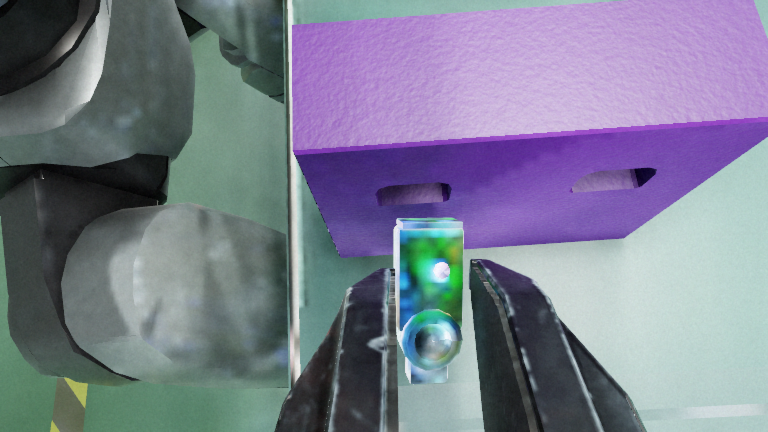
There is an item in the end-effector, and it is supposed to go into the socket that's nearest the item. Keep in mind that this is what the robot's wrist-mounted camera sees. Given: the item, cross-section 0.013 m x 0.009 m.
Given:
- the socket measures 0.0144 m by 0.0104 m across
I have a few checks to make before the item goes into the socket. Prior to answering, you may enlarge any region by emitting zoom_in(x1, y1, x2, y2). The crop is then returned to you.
zoom_in(270, 0, 610, 340)
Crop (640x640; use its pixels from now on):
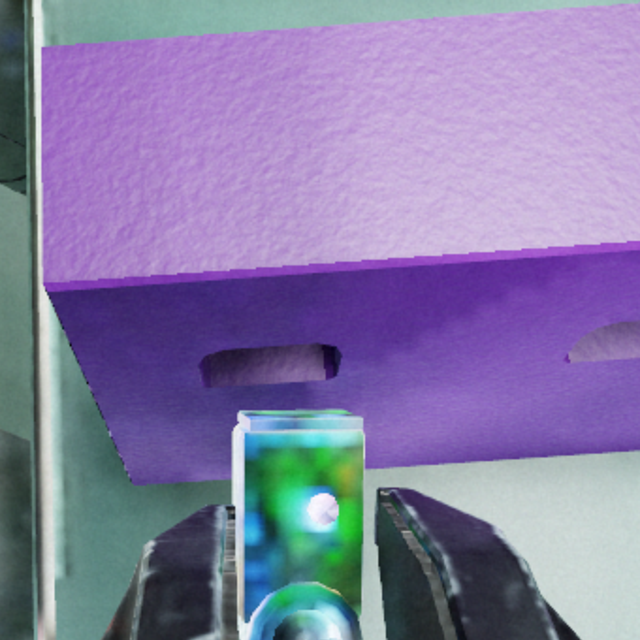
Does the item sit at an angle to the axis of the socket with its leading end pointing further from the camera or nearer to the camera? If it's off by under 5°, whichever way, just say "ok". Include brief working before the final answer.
If it were straight, the item would be seen about 72° from end-on
It's seen about 96° from end-on
Its rear end leans 96 - 72 = 24° further from the camera, so its leading end points nearer to the camera
Answer: nearer
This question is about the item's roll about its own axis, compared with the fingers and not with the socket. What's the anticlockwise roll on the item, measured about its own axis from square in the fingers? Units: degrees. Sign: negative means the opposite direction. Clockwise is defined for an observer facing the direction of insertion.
-8
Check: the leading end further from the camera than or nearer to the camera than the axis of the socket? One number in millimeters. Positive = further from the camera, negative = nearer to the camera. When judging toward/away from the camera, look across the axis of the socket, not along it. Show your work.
Leading end at (298,413), socket at (269,366)
Gap along the axis ≈ 4.0 mm
Pushed straight in, it lands at (295,377)
Its miss has a component of 14.0 px further from the camera
Scale that way ≈ 3.42 px/mm
Offset = 14.0 / 3.42 = 4.1 mm
Answer: +4.1
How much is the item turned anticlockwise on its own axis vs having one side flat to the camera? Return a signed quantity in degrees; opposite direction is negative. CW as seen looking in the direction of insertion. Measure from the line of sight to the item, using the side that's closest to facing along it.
-12
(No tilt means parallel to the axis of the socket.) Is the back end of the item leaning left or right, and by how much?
Left, 5°
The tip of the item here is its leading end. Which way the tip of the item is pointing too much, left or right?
It points too much to the right.
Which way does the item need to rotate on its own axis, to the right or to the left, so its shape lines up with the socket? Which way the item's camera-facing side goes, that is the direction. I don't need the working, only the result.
left
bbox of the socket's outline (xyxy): [198, 343, 341, 387]
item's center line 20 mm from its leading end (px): (297,601)
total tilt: 25°
